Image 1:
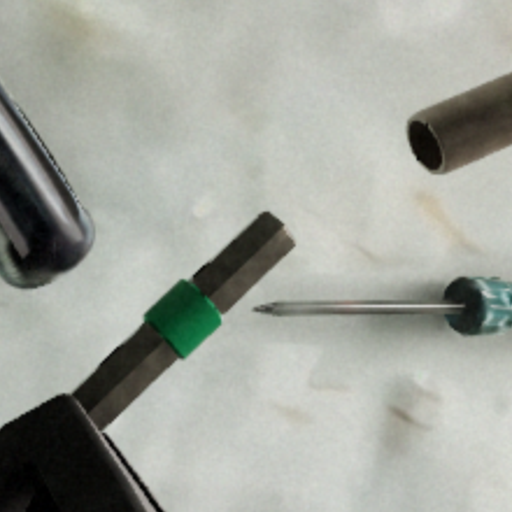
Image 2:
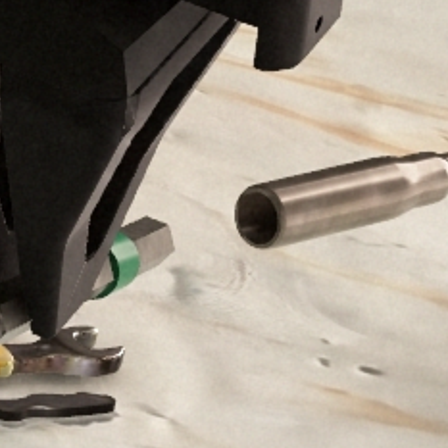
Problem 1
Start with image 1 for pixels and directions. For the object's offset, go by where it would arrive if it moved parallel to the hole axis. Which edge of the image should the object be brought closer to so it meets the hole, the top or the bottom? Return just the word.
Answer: top
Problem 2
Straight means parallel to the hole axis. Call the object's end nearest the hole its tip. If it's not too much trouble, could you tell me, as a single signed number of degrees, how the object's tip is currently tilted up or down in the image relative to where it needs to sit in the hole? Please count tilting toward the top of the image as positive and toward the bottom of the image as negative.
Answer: +19.5°
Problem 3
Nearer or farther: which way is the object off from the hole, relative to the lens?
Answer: Nearer
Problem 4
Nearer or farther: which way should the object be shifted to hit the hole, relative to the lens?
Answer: Farther
